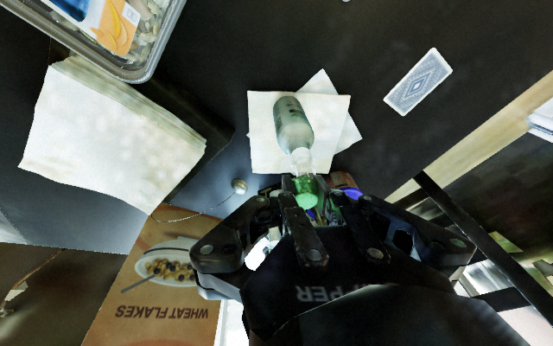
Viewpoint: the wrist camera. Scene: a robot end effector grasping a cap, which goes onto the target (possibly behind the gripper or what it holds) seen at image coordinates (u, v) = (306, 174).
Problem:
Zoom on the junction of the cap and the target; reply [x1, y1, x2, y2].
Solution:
[260, 130, 360, 230]
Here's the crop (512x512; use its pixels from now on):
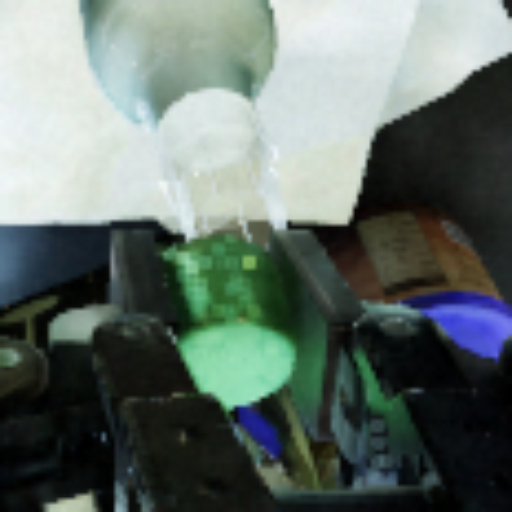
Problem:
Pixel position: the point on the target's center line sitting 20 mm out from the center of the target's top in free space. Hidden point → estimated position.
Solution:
[259, 302]
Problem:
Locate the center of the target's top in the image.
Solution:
[237, 227]
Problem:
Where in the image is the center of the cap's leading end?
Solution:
[208, 284]
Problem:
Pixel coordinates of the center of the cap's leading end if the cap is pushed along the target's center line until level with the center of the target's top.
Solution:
[195, 228]
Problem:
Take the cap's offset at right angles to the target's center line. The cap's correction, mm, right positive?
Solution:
8.0 mm
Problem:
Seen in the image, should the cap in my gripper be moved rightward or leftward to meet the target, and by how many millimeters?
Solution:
Rightward, 8.0 mm
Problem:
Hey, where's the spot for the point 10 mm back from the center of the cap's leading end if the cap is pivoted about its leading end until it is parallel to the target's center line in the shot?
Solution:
[219, 324]
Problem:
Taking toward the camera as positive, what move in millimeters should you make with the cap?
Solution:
-2.8 mm
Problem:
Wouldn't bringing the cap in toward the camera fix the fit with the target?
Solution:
No
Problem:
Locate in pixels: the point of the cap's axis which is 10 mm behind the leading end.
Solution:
[218, 324]
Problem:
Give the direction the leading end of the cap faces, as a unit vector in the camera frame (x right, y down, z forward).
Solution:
[-0.06, -0.66, 0.75]
